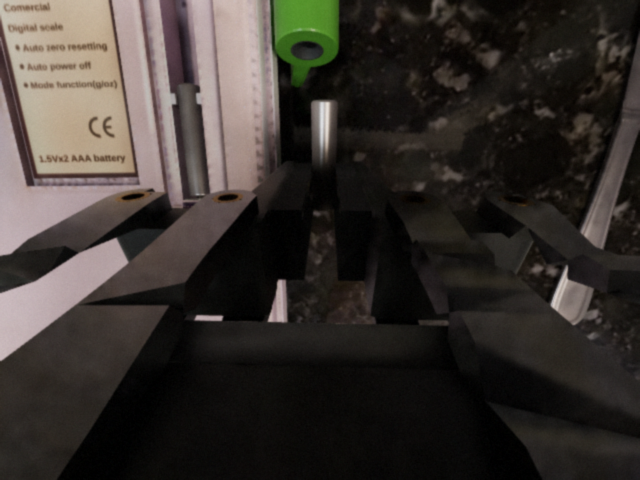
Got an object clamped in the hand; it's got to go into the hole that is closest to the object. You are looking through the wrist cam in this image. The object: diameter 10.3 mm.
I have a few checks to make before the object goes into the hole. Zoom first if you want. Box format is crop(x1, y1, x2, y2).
crop(170, 0, 420, 250)
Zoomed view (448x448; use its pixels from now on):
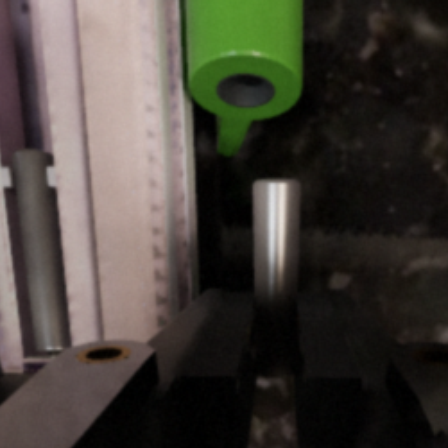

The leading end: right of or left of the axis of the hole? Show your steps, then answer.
Leading end at (276, 180), hole at (245, 91)
Gap along the axis ≈ 17.7 mm
Pushed straight in, it lands at (277, 86)
Its miss has a component of 31.3 px right
Scale that way ≈ 4.76 px/mm
Offset = 31.3 / 4.76 = 6.6 mm
=> right

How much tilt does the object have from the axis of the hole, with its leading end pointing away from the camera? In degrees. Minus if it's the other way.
-14

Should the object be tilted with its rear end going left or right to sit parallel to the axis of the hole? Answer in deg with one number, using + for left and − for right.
0
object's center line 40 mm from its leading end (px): (275, 360)
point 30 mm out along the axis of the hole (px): (247, 242)
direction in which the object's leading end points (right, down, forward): [0.00, -0.90, -0.43]
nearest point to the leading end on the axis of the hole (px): (246, 183)
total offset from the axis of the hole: 6.8 mm
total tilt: 14°
